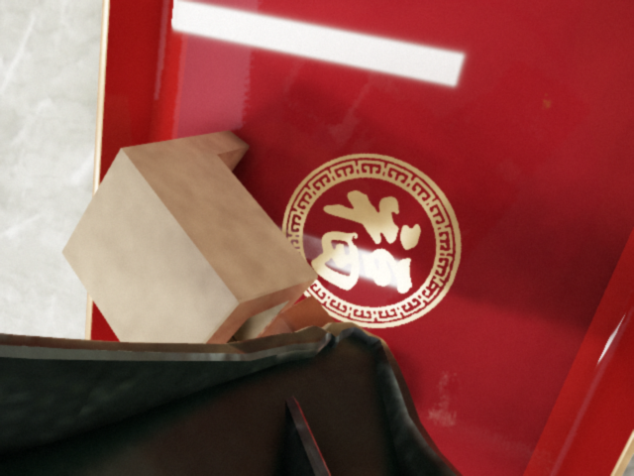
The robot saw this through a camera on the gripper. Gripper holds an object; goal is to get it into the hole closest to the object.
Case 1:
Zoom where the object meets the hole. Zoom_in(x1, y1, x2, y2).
zoom_in(170, 240, 360, 430)
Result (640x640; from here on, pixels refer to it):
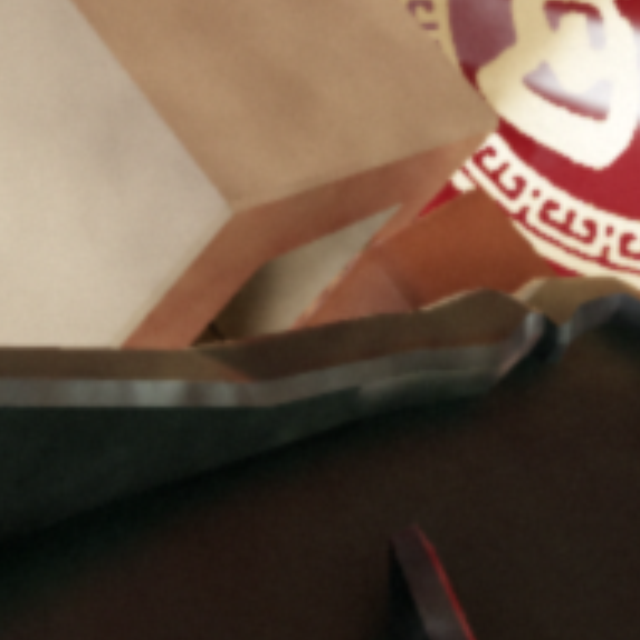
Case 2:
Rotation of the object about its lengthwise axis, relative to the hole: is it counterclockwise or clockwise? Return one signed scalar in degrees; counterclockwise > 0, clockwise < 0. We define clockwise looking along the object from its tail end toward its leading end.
0
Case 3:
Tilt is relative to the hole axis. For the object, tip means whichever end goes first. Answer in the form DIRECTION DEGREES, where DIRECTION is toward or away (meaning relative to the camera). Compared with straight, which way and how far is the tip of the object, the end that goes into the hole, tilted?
away 4
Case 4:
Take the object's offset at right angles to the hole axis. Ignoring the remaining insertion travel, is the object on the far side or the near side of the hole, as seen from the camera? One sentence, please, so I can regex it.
It is on the near side.
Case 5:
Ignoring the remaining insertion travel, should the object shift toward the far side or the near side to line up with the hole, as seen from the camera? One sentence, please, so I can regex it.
It should shift toward the far side.
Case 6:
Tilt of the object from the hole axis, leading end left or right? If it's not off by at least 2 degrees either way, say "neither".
neither
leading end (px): (348,284)
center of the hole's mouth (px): (259,317)
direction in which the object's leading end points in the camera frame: [-0.62, -0.70, 0.35]
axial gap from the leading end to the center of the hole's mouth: 4.0 mm
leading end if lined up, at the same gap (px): (291,361)
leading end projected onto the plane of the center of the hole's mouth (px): (313,238)
